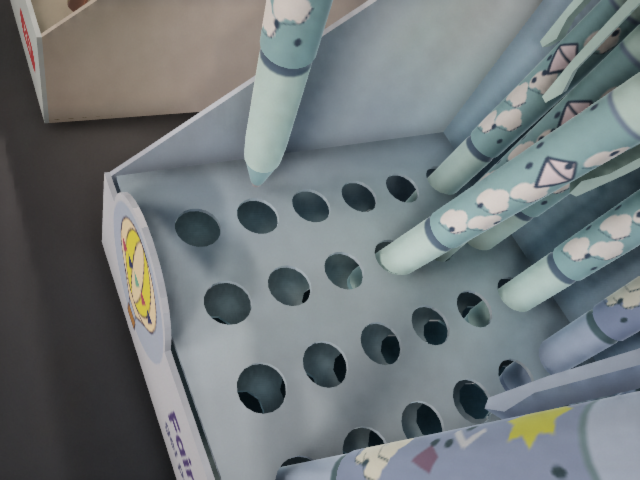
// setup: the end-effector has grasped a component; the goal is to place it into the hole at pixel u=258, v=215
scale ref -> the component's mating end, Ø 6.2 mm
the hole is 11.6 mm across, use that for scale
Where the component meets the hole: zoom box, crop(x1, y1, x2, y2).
crop(160, 90, 360, 290)
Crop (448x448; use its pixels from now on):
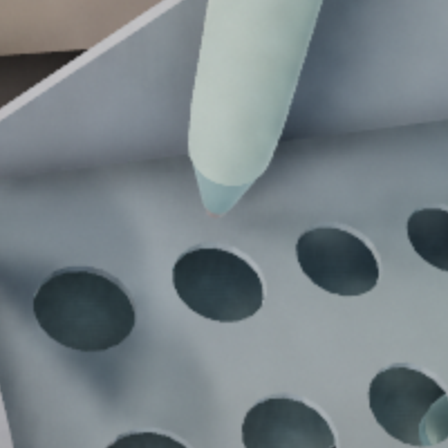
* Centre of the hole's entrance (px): (219, 282)
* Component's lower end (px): (215, 210)
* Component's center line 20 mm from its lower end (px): (236, 118)
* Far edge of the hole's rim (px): (232, 247)
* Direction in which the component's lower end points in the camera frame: [-0.22, 0.41, 0.89]
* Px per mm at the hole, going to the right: 8.3
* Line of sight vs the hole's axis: 38.5°
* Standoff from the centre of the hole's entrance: 3.5 mm
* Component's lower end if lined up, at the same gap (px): (226, 265)
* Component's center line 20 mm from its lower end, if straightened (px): (258, 98)
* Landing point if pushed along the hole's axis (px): (208, 227)

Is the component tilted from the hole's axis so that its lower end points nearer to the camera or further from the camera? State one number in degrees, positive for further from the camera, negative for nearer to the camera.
+11.2

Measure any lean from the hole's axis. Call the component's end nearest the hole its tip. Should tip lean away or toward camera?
toward

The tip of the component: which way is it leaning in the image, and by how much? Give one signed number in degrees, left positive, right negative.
-3.7°

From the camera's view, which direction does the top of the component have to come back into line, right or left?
Right

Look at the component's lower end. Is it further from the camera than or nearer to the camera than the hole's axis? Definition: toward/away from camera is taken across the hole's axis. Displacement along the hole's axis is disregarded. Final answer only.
Further

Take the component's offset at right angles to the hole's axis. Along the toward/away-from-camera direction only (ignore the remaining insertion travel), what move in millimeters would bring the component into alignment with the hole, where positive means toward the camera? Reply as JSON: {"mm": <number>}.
{"mm": 7.5}
